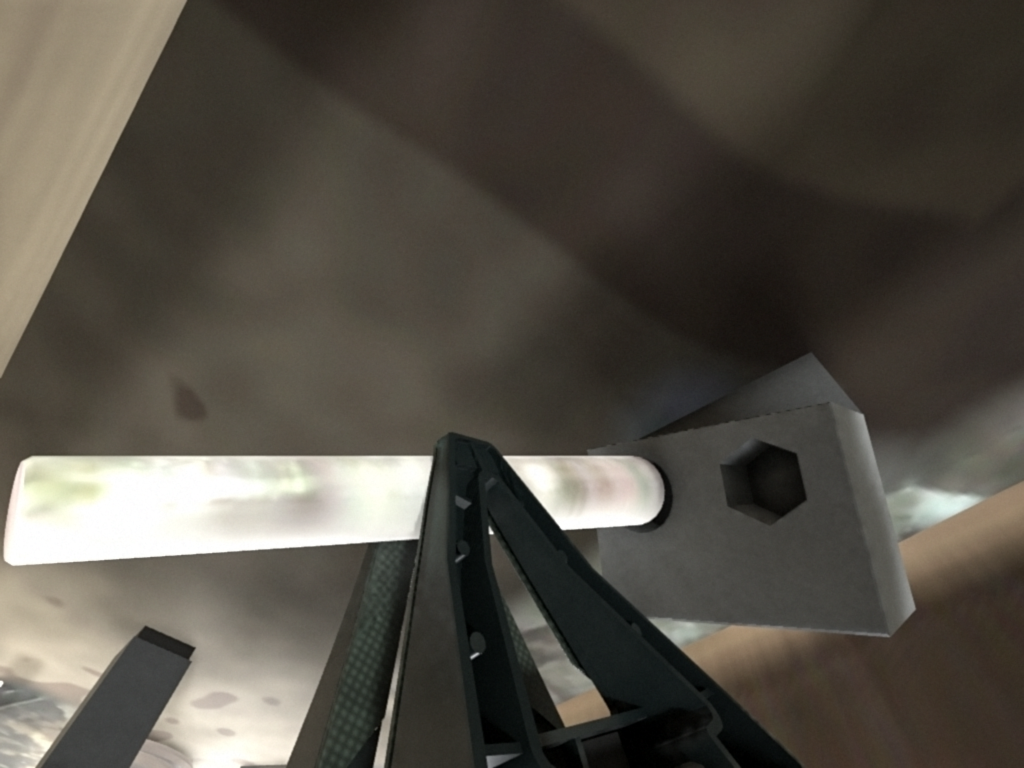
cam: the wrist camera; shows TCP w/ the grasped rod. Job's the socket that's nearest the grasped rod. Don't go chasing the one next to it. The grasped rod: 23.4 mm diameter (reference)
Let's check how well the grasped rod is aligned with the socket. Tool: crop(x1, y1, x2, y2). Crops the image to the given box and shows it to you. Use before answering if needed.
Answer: crop(490, 330, 760, 600)
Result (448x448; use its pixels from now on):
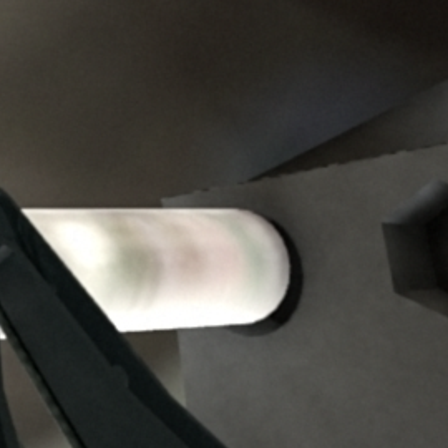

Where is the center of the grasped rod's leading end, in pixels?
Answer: [238, 265]

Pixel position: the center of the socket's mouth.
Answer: [246, 272]

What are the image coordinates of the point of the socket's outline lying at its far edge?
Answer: [194, 274]

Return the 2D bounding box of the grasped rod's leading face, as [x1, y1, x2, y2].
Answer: [190, 209, 291, 322]

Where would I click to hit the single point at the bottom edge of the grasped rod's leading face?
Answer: [243, 323]

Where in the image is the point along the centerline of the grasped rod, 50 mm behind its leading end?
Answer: [95, 269]

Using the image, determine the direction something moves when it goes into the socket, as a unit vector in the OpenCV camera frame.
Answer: [0.71, 0.13, 0.69]

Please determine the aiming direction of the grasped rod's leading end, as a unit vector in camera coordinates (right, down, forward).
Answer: [0.66, 0.14, 0.74]

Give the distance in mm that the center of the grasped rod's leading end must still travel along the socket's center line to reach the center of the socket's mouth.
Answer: 2.5 mm

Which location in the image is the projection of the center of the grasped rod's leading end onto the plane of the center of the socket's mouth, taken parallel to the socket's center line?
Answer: [244, 265]

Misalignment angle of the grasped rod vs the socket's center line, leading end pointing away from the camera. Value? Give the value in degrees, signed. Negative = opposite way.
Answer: 3.7

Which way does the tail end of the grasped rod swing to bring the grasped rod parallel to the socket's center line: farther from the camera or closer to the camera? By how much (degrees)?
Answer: Farther, 3.7 deg

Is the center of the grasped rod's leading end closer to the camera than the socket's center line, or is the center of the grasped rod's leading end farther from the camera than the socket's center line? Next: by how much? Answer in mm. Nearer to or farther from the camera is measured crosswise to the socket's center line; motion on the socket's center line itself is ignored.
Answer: Farther, 0.2 mm
